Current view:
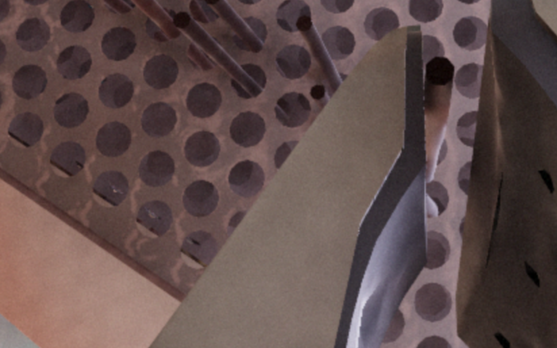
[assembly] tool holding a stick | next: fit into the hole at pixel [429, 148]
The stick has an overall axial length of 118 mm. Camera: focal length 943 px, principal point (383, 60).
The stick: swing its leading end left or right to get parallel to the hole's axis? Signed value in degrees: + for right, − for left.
0
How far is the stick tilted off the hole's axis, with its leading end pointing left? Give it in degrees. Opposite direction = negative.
0
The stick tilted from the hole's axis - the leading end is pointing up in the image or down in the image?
up
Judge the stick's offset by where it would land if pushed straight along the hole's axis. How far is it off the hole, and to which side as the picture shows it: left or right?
1 mm to the left
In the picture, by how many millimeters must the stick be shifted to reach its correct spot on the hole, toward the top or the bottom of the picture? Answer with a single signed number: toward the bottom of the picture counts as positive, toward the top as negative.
-6 mm
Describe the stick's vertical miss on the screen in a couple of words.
Too far down
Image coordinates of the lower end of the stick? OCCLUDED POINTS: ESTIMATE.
(426, 175)
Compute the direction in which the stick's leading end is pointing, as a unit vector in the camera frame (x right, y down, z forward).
[0.03, 0.20, 0.98]
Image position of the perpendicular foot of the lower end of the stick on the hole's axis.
(429, 146)
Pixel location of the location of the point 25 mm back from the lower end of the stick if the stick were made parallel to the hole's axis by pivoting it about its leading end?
(427, 161)
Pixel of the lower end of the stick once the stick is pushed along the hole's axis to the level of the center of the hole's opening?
(426, 177)
